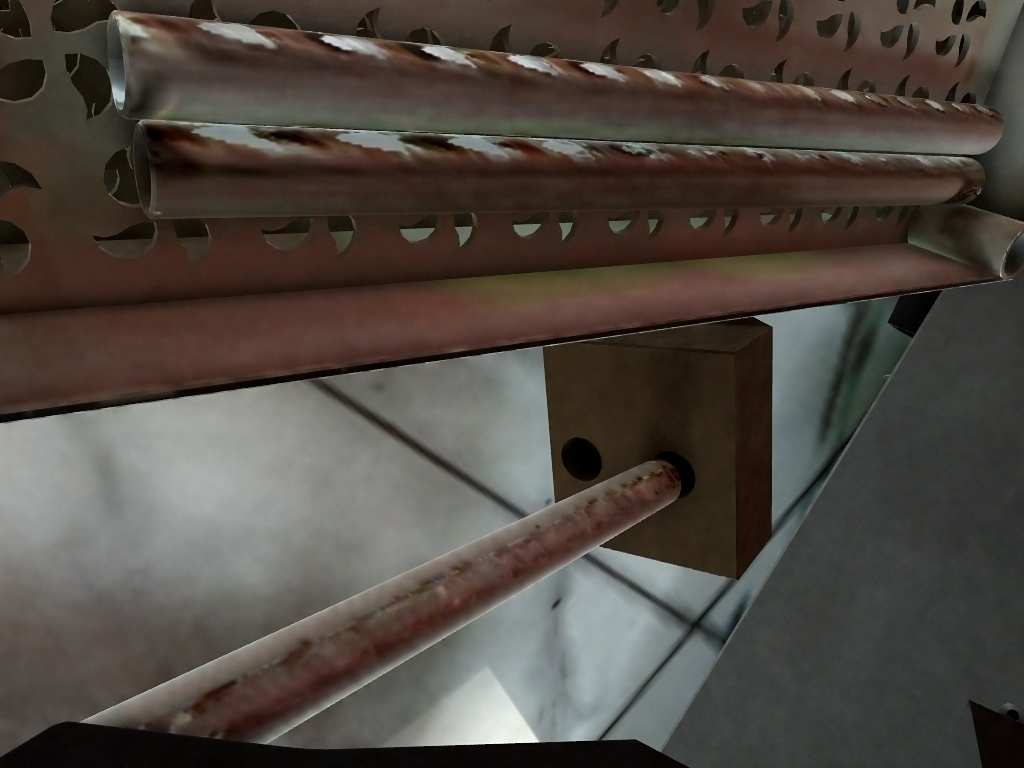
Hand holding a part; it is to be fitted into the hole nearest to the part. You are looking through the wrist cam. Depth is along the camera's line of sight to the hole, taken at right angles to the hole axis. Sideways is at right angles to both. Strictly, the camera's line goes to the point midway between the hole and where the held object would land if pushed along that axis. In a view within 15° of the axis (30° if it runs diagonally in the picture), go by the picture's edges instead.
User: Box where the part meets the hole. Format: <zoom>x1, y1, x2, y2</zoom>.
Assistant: <zoom>590, 410, 760, 580</zoom>
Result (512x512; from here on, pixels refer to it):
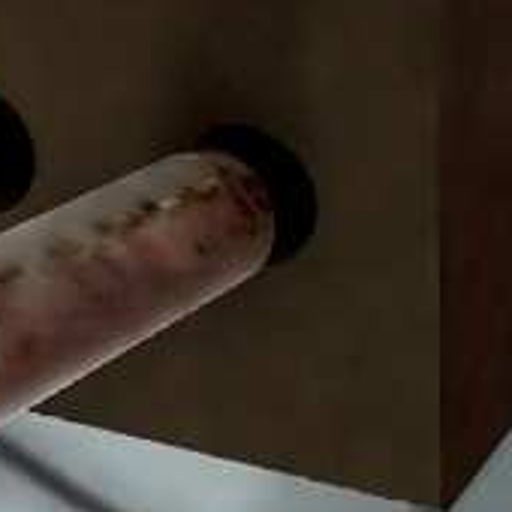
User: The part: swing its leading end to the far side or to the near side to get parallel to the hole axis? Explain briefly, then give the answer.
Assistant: If it were straight, the part would be seen about 35° from end-on
It's seen about 28° from end-on
Its rear end leans 35 - 28 = 7° to the near side, so its leading end points to the far side
=> near side
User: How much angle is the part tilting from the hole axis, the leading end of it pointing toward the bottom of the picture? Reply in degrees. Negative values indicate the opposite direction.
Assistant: 6
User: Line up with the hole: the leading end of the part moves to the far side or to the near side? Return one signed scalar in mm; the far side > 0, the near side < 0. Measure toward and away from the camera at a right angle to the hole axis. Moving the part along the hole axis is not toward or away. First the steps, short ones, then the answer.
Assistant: Leading end at (210, 216), hole at (245, 196)
Gap along the axis ≈ 2.6 mm
Pushed straight in, it lands at (220, 207)
Its miss has a component of 25.6 px to the far side
Scale that way ≈ 7.71 px/mm
Offset = 25.6 / 7.71 = 3.3 mm
=> -3.3
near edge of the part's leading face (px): (259, 174)
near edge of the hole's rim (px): (294, 153)
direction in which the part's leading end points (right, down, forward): [0.56, -0.12, 0.82]
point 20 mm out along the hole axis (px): (161, 268)
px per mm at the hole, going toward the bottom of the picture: 9.6
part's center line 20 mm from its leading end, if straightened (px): (124, 290)
